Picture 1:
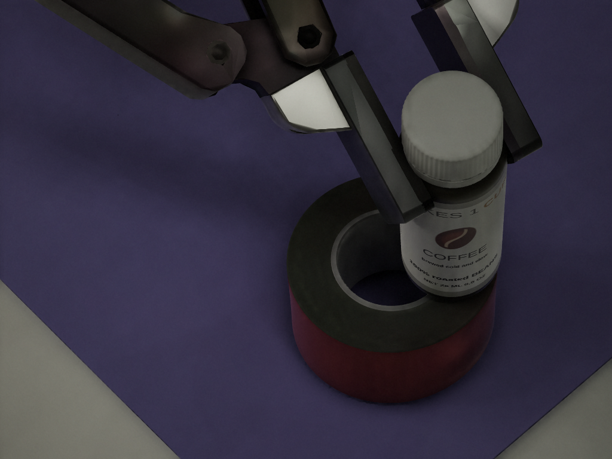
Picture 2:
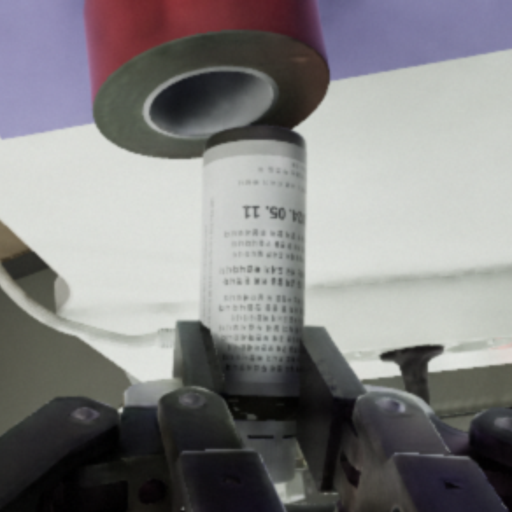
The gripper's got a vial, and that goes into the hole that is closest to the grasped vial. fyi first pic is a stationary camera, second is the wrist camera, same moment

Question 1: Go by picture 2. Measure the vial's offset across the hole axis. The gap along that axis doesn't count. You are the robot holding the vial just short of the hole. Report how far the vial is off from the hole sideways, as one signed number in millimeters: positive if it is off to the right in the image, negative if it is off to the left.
+8.8 mm

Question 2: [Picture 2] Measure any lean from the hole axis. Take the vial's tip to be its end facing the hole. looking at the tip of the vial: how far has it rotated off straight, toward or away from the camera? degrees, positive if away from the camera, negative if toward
-8°

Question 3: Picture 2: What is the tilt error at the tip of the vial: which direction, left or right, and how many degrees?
Right, 8°

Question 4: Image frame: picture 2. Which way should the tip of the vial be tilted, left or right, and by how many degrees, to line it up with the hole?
Left, 8 degrees

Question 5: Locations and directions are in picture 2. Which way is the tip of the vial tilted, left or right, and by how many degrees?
Right, 8 degrees

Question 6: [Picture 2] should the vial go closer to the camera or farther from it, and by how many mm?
closer to the camera, 11.4 mm
